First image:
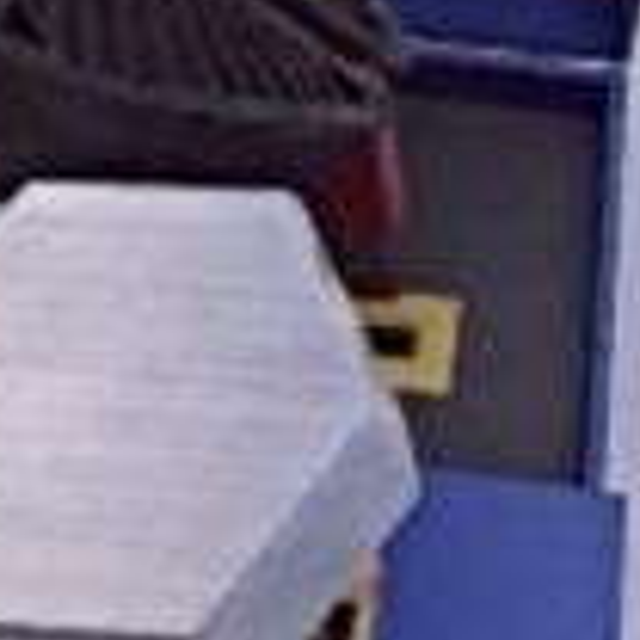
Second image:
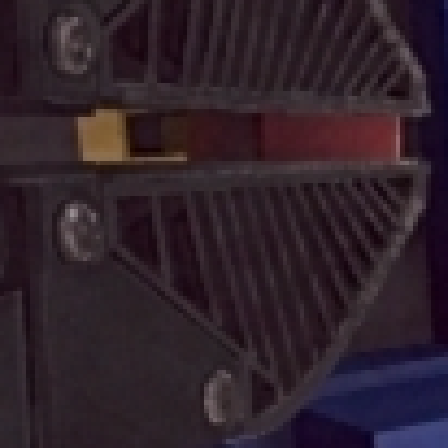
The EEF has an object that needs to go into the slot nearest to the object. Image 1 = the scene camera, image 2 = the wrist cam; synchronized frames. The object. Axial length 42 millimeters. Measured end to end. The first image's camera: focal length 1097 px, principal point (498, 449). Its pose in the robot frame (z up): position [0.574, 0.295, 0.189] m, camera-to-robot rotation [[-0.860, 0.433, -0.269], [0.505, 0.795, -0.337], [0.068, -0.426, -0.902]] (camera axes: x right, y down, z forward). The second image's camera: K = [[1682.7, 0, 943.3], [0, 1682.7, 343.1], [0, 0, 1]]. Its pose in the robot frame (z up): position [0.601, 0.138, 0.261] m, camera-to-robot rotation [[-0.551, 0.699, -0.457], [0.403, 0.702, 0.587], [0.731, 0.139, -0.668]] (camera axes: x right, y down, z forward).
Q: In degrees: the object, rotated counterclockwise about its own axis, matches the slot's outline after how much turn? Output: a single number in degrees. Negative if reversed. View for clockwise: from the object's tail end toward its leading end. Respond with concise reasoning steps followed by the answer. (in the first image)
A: Across its leading end, its midline runs from (327, 285) to (399, 294)
Matched to the slot, that would run from (327, 288) to (399, 292)
So it's rolled about 5° clockwise
So: 5

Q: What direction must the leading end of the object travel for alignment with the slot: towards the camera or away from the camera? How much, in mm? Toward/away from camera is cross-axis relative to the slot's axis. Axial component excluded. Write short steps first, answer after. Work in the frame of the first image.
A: The first image: leading end at (363, 290), slot at (375, 336)
The second image: leading end at (209, 135), slot at (181, 133)
Let g be the gap along the axis, d the offset away from the first image's camera, and s the offset to the right in the first image
s ≈ -1.5 mm
In the first image it looks 7.1 mm out along the axis: 0.52 g + 0.86 d + 0.01 s = 7.1
In the second image it looks 3.2 mm out along the axis: 0.39 g - 0.36 d + 0.85 s = 3.2
Solving: g = 12.3 mm, d = 0.9 mm
So: towards, 0.9 mm

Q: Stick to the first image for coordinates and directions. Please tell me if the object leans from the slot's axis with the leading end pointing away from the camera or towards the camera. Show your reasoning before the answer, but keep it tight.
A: If it were straight, the object would be seen about 33° from end-on
It's seen about 38° from end-on
Its tail end leans 38 - 33 = 5° away from the camera, so its leading end points towards the camera
So: towards

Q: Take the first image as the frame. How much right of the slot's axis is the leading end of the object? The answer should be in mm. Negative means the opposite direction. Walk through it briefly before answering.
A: Leading end at (363, 290), slot at (375, 336)
Gap along the axis ≈ 12.4 mm
Pushed straight in, it lands at (366, 332)
Its miss has a component of 9.1 px left
Scale that way ≈ 6.11 px/mm
Offset = 9.1 / 6.11 = 1.5 mm
So: -1.5
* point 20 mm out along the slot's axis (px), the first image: (371, 266)
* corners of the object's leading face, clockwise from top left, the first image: (331, 274), (402, 283), (395, 306), (324, 297)
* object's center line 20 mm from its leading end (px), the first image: (342, 202)
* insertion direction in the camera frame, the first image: [-0.07, 0.43, 0.90]
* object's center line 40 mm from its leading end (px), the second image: (325, 138)
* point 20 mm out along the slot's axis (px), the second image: (249, 142)
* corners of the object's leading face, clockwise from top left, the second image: (161, 116), (254, 119), (255, 153), (162, 152)
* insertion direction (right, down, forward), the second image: [-0.73, -0.14, 0.67]
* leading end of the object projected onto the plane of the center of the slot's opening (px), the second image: (168, 130)

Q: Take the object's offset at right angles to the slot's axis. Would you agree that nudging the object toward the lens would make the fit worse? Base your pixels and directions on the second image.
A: Yes

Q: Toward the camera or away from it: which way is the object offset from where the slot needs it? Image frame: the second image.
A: Toward
